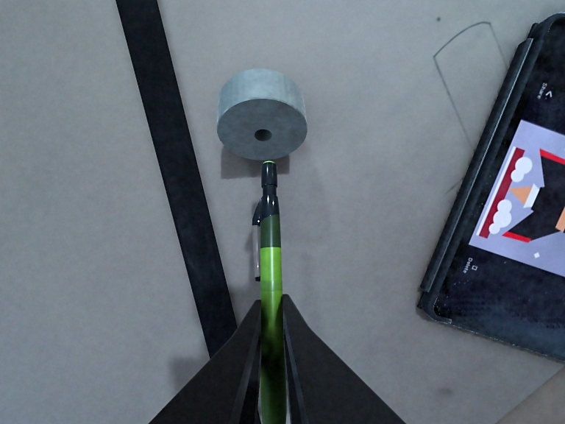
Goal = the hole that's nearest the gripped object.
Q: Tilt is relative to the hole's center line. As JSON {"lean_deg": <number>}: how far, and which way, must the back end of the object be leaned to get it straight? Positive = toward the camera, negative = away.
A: {"lean_deg": 3}
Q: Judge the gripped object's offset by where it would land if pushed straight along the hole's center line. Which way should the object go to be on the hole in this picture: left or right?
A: left
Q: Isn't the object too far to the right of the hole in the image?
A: Yes
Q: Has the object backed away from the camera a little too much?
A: Yes
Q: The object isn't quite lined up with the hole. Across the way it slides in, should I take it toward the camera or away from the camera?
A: toward
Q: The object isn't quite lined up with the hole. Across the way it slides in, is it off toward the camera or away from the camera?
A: away
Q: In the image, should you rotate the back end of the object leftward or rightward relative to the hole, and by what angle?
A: Rightward, 2°
